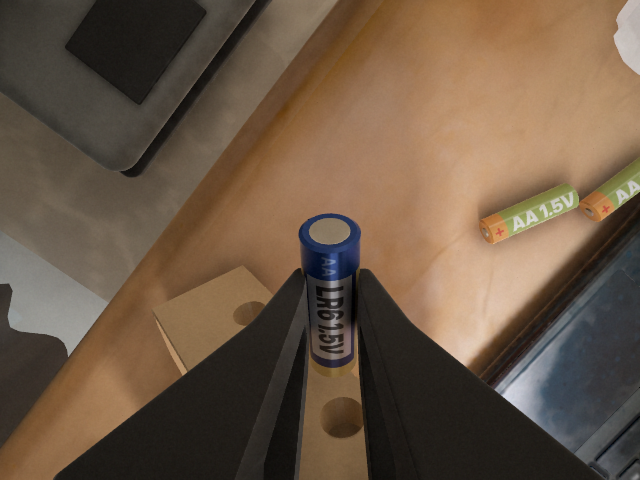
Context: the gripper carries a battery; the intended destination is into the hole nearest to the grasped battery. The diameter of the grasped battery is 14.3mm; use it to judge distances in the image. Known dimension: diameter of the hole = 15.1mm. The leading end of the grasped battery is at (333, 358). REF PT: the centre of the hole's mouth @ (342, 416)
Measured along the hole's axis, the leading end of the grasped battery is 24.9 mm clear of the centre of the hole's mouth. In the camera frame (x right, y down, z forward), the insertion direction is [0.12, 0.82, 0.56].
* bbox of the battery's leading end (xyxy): [309, 339, 356, 379]
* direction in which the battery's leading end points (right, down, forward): [0.04, 0.76, 0.65]
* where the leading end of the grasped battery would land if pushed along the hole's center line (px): (340, 409)
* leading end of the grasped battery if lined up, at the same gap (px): (334, 366)
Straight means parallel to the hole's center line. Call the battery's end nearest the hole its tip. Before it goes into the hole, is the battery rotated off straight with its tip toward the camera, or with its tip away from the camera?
It's rotated with its tip away from the camera.
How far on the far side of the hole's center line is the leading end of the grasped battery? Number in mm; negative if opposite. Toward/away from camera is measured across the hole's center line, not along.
3
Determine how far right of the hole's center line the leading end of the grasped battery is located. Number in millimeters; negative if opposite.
0
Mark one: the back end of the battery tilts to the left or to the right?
right
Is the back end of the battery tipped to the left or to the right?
right
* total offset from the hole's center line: 3 mm
